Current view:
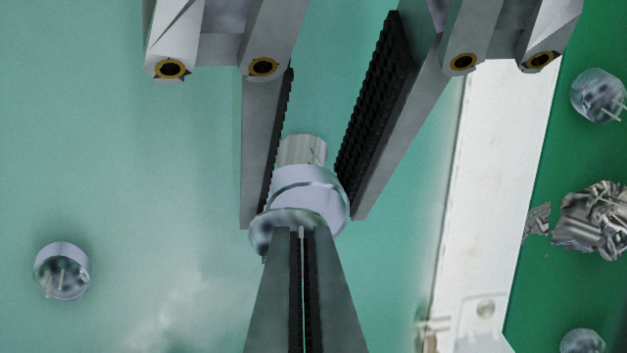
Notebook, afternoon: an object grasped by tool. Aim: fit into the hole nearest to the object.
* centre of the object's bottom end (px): (288, 233)
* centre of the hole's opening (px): (307, 214)
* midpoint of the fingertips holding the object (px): (302, 265)
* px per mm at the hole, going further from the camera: 2.8
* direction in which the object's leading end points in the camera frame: [-0.03, -0.58, 0.81]
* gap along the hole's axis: 6.6 mm
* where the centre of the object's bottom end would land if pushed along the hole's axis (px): (284, 222)
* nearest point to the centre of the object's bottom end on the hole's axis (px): (312, 225)

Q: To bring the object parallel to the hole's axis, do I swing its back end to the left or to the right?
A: right

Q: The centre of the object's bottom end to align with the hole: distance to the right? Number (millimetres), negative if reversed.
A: 7.3

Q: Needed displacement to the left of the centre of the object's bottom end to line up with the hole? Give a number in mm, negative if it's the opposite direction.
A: -7.3

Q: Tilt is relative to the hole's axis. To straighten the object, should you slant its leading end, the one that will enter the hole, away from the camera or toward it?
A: away
